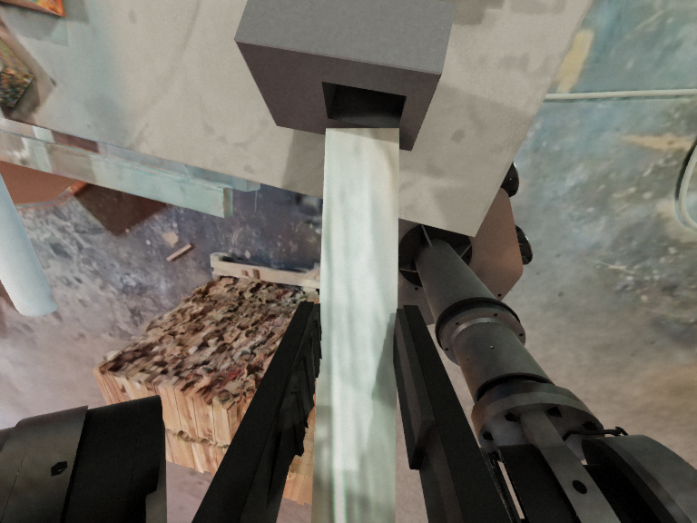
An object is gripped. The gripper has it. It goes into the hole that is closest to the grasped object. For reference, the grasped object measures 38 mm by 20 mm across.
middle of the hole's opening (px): [363, 108]
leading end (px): [361, 140]
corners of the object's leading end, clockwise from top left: [325, 128], [399, 127], [393, 151], [330, 150]
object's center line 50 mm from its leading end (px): [359, 228]
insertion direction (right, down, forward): [0.23, -0.97, 0.12]
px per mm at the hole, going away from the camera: 1.7
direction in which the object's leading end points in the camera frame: [0.03, -1.00, 0.07]
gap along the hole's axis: 4.5 mm
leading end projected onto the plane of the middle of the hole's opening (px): [363, 133]
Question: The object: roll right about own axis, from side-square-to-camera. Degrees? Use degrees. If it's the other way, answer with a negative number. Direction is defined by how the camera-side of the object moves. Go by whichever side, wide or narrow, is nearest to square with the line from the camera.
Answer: 0
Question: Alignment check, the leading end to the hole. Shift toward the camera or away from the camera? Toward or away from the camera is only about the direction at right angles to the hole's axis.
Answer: toward
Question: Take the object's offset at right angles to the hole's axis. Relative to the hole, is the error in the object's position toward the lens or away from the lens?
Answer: Away from the lens
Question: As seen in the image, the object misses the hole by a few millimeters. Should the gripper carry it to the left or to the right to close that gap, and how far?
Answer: To the left, 3.4 mm
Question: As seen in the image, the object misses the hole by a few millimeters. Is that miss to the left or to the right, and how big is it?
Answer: To the right, 3.4 mm
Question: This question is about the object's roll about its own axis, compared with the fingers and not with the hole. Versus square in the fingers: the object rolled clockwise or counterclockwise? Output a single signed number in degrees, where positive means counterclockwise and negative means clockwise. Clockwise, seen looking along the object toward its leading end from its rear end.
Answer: -1
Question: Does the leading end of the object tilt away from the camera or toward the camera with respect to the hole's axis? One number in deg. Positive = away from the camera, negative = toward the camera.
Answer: -2
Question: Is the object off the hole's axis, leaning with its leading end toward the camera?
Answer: yes
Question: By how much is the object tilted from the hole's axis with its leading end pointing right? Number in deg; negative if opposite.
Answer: -12
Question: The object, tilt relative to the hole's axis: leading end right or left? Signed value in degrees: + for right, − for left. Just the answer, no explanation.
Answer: -12
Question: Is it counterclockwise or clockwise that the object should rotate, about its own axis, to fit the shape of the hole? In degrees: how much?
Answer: 0°
